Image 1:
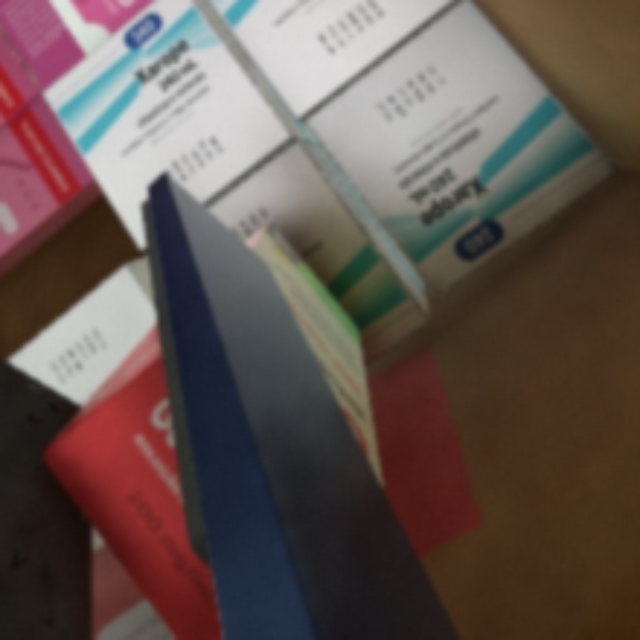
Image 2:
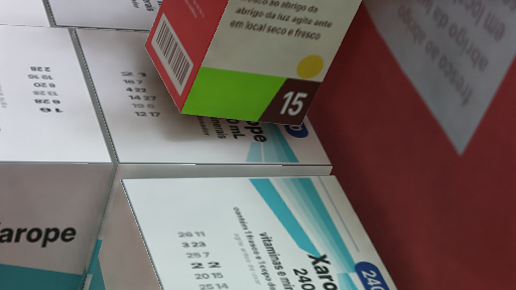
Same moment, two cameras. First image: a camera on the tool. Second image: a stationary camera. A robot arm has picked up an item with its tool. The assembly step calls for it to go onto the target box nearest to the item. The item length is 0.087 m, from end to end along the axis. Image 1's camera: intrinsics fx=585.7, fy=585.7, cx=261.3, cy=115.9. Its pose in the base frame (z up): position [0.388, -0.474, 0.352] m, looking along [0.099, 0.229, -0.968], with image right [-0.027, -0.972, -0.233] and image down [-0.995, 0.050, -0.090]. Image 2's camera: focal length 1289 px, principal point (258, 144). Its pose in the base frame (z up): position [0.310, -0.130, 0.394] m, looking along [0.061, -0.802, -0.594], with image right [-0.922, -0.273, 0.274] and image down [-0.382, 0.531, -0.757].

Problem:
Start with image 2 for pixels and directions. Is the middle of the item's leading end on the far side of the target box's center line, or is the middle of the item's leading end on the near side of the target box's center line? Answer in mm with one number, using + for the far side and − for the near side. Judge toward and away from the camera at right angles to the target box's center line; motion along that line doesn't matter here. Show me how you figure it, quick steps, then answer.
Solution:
Image 2: leading end at (221, 86), target box at (200, 95)
Image 1: leading end at (269, 309), target box at (279, 286)
Let g be the gap along the axis, d the offset away from image 2's camera, and s the offset to the right in image 2
s ≈ 5.1 mm
In image 2 it looks 4.2 mm out along the axis: 0.82 g + 0.58 d = 4.2
In image 1 it looks 6.5 mm out along the axis: 0.28 g - 0.8 d + 0.54 s = 6.5
Solving: g = 6.8 mm, d = -2.3 mm
So: -2.3
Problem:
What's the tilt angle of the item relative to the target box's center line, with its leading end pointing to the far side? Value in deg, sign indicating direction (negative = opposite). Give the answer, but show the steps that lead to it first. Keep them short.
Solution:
If it were straight, the item would be seen about 56° from end-on
It's seen about 62° from end-on
Its back end leans 62 - 56 = 6° to the far side, so its leading end points to the near side
So: -6
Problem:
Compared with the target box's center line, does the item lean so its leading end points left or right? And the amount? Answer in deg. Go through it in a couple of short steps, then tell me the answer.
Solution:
Leading end at (221, 86)
20 mm back along its center line: (247, 29)
If it were straight, that would be at (240, 30)
The difference has a component of 6.2 px right
At about 3.58 px/mm, that's 6.2 / 3.58 = 1.7 mm
Its back end leans asin(1.7 / 20) = 5° that way, so its leading end points left
So: Left, 5°
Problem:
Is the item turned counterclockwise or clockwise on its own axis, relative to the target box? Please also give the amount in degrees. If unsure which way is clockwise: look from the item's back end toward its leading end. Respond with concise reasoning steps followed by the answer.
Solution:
Across its leading end, its midline runs from (161, 79) to (279, 93)
Matched to the target box, that would run from (159, 77) to (280, 95)
So it's rolled about 3° counterclockwise
So: Counterclockwise, 3°
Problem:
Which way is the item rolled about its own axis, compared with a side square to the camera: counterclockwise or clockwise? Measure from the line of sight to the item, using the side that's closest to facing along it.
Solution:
Counterclockwise
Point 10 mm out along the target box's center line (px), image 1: (272, 293)
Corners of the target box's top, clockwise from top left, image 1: (143, 254), (298, 137), (433, 322), (260, 439)
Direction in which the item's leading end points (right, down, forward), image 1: [0.11, 0.03, 0.99]
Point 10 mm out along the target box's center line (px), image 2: (209, 68)
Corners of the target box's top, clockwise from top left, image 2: (72, 27), (269, 37), (334, 166), (117, 164)
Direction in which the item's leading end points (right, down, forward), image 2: [-0.37, 0.79, 0.49]
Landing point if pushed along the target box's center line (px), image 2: (215, 104)
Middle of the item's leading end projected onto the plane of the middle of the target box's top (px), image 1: (274, 304)
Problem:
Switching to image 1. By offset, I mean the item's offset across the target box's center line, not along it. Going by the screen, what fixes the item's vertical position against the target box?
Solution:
Bring it higher
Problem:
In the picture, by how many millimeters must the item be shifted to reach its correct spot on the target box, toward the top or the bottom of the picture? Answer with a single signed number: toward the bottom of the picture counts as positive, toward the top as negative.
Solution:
-5.4 mm
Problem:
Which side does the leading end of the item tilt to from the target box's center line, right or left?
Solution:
Left
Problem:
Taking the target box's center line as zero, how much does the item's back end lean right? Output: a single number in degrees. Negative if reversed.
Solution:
7
